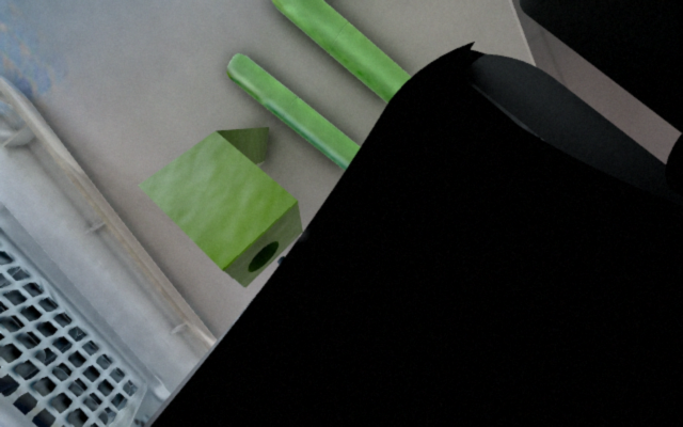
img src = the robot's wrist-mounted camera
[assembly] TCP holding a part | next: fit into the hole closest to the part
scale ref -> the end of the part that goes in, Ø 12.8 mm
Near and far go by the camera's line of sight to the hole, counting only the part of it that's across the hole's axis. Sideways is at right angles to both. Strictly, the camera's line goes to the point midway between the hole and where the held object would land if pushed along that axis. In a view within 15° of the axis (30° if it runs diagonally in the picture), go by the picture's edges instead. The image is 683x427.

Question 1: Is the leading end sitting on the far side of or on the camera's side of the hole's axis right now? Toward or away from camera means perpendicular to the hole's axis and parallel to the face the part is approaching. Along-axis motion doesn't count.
Far side
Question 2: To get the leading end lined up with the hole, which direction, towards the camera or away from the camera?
Towards
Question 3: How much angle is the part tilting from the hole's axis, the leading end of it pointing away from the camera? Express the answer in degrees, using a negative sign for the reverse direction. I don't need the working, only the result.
0
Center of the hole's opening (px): [264, 256]
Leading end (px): [280, 259]
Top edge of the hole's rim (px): [278, 242]
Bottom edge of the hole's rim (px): [249, 272]
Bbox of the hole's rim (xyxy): [248, 241, 279, 272]
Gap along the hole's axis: 3.0 mm
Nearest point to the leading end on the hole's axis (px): [269, 262]
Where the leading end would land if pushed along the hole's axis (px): [275, 254]
